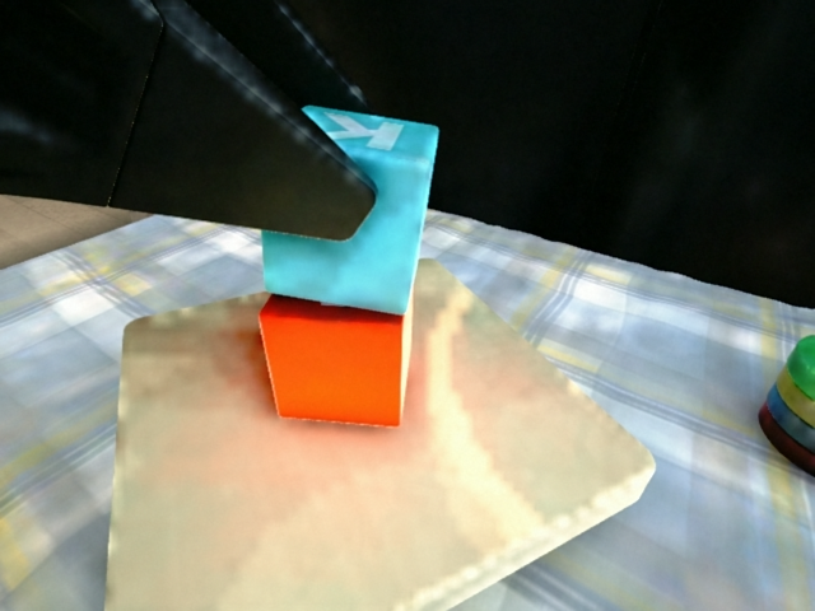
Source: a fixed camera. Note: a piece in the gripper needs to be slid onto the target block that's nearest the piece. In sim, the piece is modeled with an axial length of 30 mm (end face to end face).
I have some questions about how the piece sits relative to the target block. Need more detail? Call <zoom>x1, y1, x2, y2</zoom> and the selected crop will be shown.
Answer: <zoom>190, 100, 500, 410</zoom>
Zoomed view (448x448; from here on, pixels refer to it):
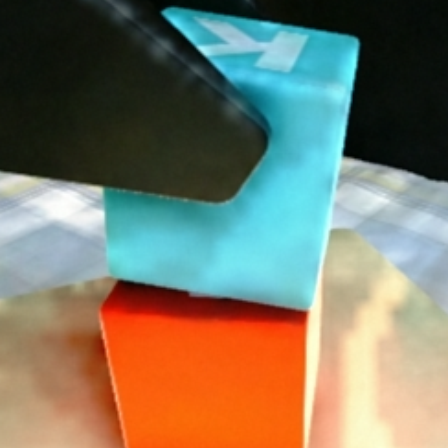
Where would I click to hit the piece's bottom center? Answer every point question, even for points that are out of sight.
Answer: (231, 245)
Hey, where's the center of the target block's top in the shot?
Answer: (222, 261)
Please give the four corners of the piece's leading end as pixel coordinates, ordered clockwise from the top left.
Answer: (168, 191), (331, 218), (312, 314), (106, 279)
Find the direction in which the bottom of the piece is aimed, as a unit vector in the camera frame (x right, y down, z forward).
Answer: [-0.13, 0.81, 0.57]
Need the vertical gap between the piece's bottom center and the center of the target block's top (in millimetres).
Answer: 1 mm
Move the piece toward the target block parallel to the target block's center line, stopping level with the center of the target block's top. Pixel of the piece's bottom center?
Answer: (232, 253)
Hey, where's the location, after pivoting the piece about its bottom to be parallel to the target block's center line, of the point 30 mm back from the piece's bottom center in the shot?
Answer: (220, 44)
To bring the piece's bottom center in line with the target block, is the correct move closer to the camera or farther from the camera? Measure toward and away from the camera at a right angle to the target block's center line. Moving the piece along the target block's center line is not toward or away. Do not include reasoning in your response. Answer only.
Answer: closer
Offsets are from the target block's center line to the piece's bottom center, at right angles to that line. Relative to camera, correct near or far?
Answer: Near
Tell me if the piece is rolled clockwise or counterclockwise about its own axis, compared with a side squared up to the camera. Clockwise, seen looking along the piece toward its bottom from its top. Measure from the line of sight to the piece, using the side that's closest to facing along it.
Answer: clockwise
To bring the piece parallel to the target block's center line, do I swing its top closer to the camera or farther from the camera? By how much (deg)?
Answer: farther, 2°
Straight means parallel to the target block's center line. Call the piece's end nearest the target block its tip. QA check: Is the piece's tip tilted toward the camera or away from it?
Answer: The tip is tilted 2° away from the camera.
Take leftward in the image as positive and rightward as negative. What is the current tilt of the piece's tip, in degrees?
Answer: 6°
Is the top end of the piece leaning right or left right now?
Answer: Right
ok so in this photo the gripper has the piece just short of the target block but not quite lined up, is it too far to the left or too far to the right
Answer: too far to the right
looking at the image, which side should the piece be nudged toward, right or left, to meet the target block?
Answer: left
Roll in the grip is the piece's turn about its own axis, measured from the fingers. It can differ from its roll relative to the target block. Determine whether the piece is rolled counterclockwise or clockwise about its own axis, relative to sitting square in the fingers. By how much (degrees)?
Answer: clockwise, 2°
